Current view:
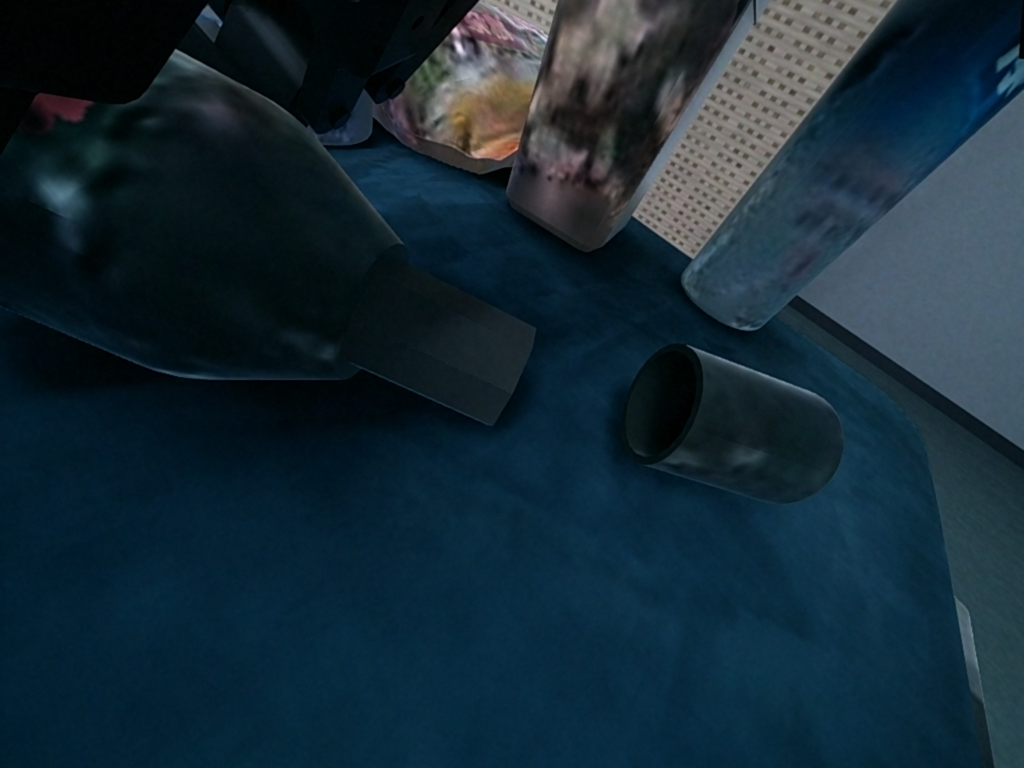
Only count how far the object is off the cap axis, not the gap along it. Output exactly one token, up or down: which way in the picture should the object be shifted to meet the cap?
up
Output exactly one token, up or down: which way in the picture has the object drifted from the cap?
down
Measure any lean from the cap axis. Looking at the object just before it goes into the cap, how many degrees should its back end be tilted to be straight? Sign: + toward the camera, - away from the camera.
+2°
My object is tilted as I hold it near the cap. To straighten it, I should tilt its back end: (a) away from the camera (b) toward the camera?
b
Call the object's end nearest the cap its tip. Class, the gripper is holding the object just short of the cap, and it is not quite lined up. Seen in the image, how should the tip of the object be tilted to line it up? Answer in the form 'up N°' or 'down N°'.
up 7°
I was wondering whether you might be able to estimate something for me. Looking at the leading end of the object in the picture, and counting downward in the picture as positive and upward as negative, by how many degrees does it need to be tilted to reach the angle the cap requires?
-7°
